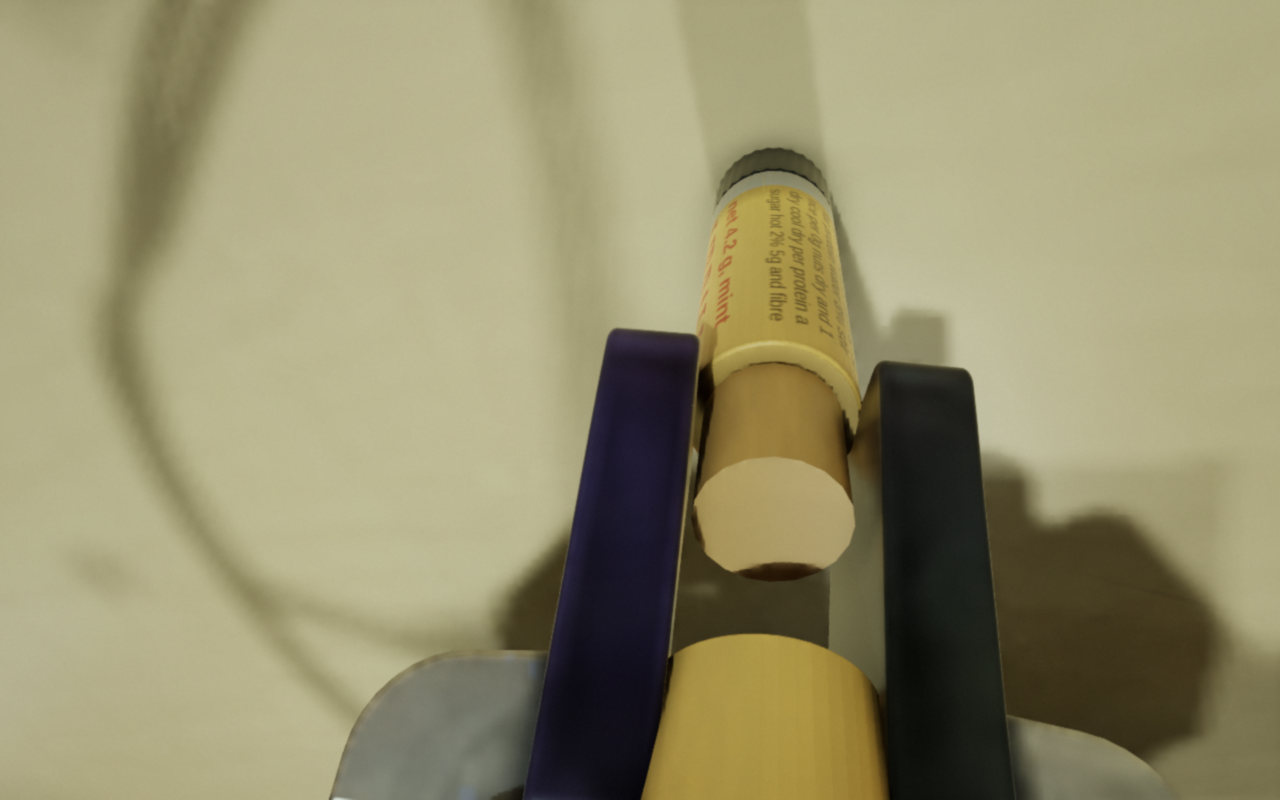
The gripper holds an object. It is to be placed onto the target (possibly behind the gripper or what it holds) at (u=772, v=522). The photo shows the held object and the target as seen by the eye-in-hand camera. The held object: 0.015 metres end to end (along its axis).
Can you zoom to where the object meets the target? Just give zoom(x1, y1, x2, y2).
zoom(440, 200, 1040, 800)
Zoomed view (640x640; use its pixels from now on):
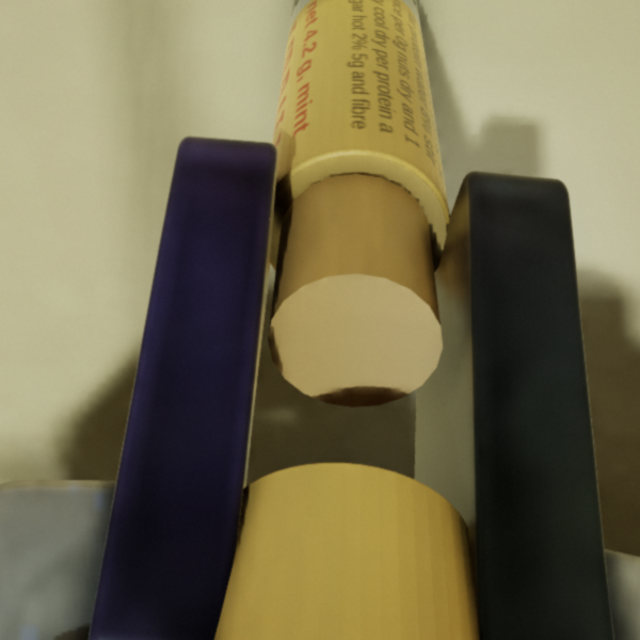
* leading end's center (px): [343, 540]
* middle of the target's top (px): [354, 343]
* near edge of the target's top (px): [354, 273]
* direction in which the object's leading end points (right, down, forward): [0.13, -0.58, 0.80]
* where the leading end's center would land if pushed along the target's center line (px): [344, 413]
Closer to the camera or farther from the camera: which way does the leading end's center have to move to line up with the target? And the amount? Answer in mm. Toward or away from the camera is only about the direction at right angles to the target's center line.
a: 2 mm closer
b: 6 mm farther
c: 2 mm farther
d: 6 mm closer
d
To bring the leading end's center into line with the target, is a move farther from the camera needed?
no
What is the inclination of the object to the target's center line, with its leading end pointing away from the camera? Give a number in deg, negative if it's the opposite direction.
-3.2
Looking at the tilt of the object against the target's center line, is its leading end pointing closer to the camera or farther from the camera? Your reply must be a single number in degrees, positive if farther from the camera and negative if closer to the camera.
-3.2
